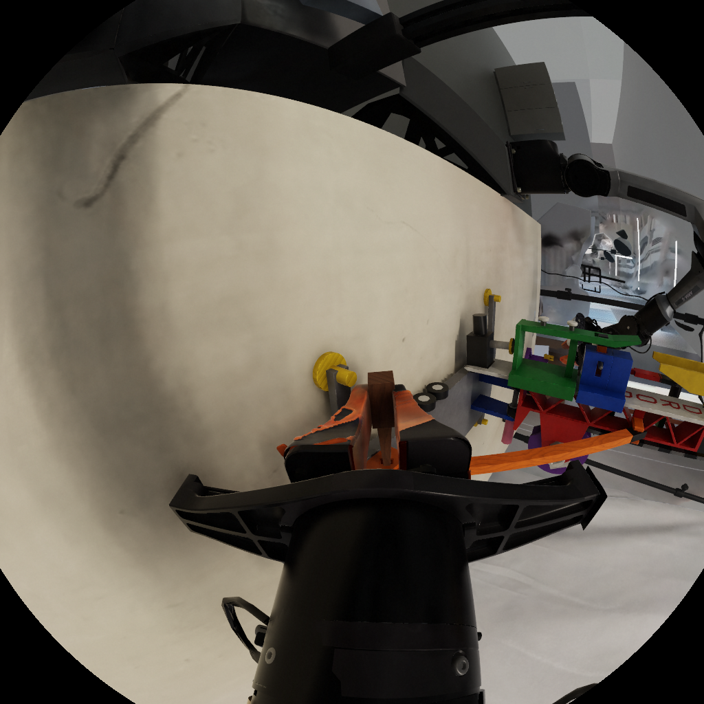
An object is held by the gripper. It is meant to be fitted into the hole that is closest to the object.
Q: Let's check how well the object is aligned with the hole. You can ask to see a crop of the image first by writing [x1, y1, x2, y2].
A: [340, 390, 440, 490]
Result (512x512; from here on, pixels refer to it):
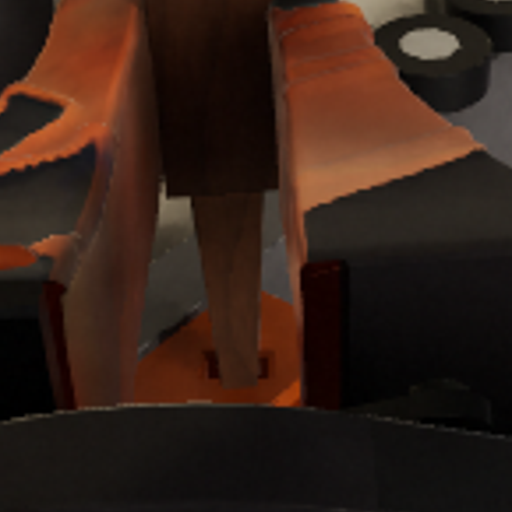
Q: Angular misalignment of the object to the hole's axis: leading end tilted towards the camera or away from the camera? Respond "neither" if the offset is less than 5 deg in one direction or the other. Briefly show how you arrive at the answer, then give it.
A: If it were straight, the object would be seen about 47° from end-on
It's seen about 40° from end-on
Its back end leans 47 - 40 = 7° towards the camera, so its leading end points away from the camera
Answer: Away
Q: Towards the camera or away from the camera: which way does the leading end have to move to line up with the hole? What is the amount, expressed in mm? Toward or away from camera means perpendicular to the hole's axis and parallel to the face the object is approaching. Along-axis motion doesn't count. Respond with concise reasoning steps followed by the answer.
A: Leading end at (239, 378), hole at (237, 364)
Gap along the axis ≈ 1.2 mm
Pushed straight in, it lands at (239, 384)
Its miss has a component of 19.9 px towards the camera
Scale that way ≈ 4.88 px/mm
Offset = 19.9 / 4.88 = 4.1 mm
Answer: 4.1 mm away
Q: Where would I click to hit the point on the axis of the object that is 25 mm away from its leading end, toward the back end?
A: (230, 251)
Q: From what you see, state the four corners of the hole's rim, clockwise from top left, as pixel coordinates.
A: (205, 354), (269, 352), (269, 375), (204, 377)
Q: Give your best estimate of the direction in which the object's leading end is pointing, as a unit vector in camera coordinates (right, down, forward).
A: [0.12, 0.88, 0.45]
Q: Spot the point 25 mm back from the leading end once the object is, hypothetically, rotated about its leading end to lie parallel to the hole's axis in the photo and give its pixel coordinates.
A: (231, 235)
